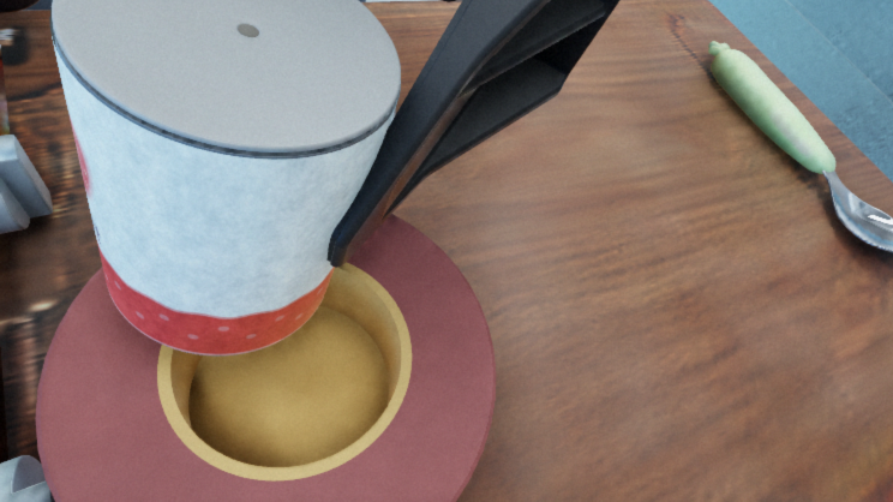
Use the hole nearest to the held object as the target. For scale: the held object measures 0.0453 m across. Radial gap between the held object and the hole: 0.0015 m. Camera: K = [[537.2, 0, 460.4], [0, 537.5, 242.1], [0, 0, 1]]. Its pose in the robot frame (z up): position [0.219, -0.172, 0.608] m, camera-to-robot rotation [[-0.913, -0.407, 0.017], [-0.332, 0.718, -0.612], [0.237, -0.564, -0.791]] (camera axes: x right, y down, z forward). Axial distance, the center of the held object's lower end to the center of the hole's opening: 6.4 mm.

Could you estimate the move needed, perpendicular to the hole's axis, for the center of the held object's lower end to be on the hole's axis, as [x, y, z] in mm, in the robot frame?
[-22.0, 9.7, 0.0]

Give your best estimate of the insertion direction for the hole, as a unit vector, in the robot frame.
[0.00, 0.00, -1.00]

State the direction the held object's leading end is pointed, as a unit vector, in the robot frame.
[0.13, 0.08, -0.99]

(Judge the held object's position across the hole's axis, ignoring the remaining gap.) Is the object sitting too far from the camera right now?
Yes

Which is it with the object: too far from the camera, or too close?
Too far from the camera, 21 mm.
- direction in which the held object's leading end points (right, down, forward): [-0.37, 0.56, 0.74]
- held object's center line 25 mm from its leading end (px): (232, 193)
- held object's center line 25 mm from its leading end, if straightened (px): (211, 192)
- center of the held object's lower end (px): (226, 263)
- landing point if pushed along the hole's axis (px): (229, 278)

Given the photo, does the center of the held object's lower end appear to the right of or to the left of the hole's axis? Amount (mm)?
left, 11 mm

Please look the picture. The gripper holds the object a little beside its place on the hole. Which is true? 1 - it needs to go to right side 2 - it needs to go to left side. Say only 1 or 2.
1
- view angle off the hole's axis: 23 degrees
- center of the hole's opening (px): (292, 351)

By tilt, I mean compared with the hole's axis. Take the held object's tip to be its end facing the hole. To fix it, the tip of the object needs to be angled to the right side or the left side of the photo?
It needs to be angled to the right side.

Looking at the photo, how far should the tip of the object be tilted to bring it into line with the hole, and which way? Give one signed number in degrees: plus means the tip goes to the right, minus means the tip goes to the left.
8°

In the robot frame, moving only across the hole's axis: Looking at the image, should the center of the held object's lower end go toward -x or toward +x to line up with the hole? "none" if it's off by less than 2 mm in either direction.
-x
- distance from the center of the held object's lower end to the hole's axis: 24 mm
